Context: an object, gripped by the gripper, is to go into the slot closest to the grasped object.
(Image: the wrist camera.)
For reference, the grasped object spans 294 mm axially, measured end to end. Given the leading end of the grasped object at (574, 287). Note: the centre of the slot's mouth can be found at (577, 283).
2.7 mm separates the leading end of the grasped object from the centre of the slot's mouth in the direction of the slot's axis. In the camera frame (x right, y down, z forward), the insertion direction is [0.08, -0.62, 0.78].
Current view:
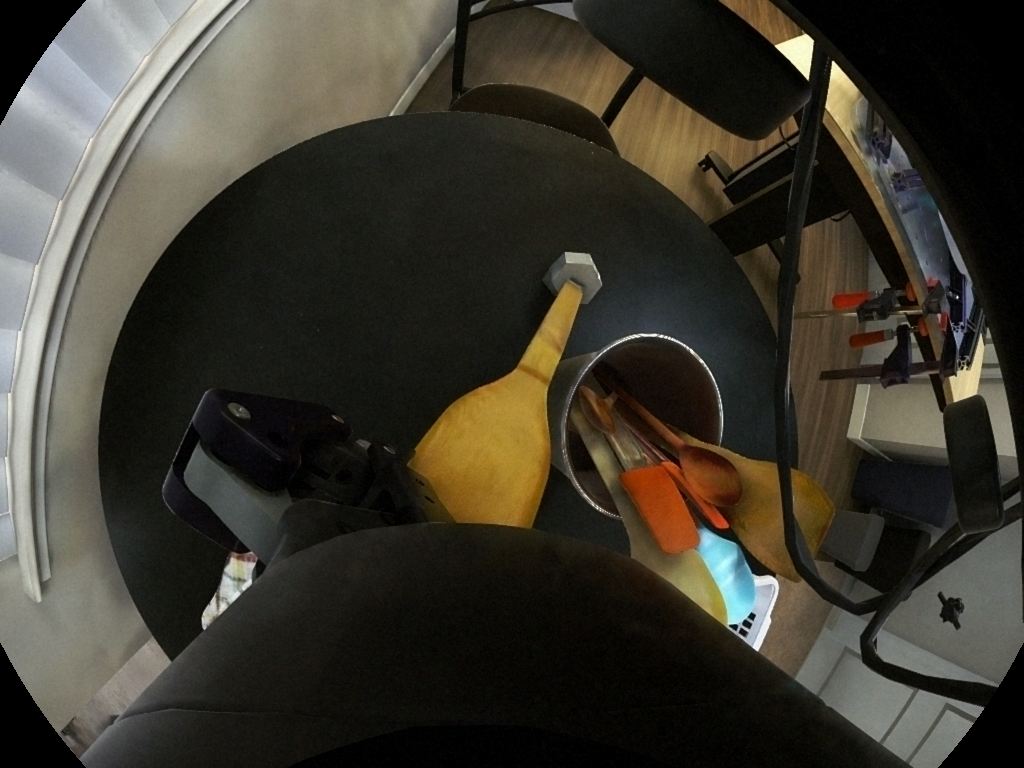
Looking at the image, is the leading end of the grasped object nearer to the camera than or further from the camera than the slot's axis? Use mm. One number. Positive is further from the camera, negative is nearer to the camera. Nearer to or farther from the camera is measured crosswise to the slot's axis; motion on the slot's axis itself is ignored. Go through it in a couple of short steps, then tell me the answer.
Leading end at (574, 287), slot at (577, 283)
Gap along the axis ≈ 2.7 mm
Pushed straight in, it lands at (574, 286)
Its miss has a component of 2.3 px further from the camera
Scale that way ≈ 0.93 px/mm
Offset = 2.3 / 0.93 = 2.5 mm
Answer: 2.5

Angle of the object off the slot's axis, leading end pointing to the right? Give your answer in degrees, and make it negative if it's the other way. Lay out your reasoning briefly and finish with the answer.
Leading end at (574, 287)
50 mm back along its center line: (565, 306)
If it were straight, that would be at (577, 311)
The difference has a component of 11.5 px to the left
At about 1.16 px/mm, that's 11.5 / 1.16 = 9.9 mm
Its rear end leans asin(9.9 / 50) = 11° that way, so its leading end points to the right
Answer: 11

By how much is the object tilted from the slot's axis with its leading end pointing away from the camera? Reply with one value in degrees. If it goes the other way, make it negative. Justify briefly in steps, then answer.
Leading end at (574, 287)
50 mm back along its center line: (565, 306)
If it were straight, that would be at (577, 311)
The difference has a component of 6.2 px nearer to the camera
At about 1.03 px/mm, that's 6.2 / 1.03 = 6.0 mm
Its rear end leans asin(6.0 / 50) = 7° that way, so its leading end points further from the camera
Answer: 7

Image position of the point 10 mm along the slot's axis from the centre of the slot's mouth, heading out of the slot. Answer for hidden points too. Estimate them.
(577, 288)
